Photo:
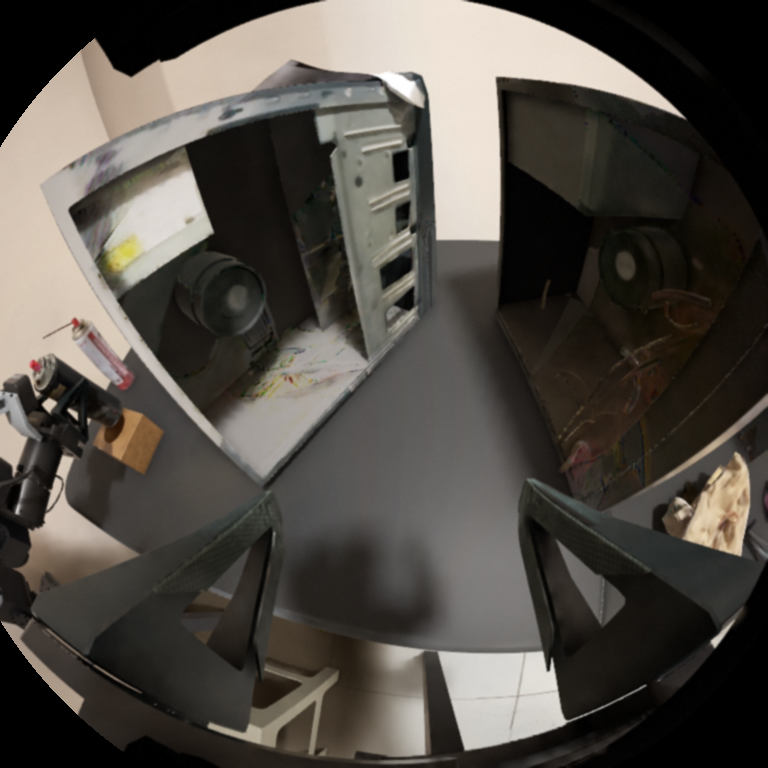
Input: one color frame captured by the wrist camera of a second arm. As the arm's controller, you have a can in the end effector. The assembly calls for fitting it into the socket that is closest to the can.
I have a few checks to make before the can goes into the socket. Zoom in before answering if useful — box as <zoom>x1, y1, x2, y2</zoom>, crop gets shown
<zoom>40, 320, 190, 470</zoom>
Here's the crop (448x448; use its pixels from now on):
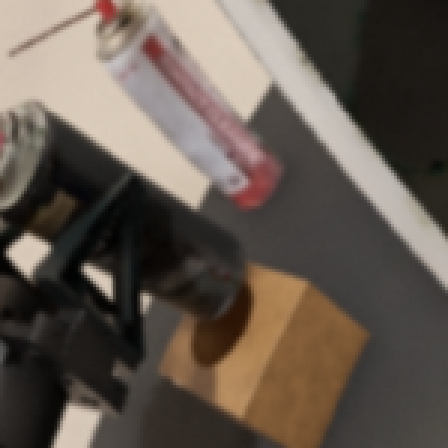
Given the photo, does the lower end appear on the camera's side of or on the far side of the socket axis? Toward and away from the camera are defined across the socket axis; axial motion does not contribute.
Far side
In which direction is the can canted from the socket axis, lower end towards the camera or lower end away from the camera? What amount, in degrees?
17° away
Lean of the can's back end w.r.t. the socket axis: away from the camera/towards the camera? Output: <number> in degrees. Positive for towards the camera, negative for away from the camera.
17
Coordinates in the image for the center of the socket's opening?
[221, 322]
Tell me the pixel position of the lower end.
[212, 274]
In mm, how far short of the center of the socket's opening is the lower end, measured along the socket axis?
10 mm
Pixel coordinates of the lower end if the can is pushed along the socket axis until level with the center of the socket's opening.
[223, 284]
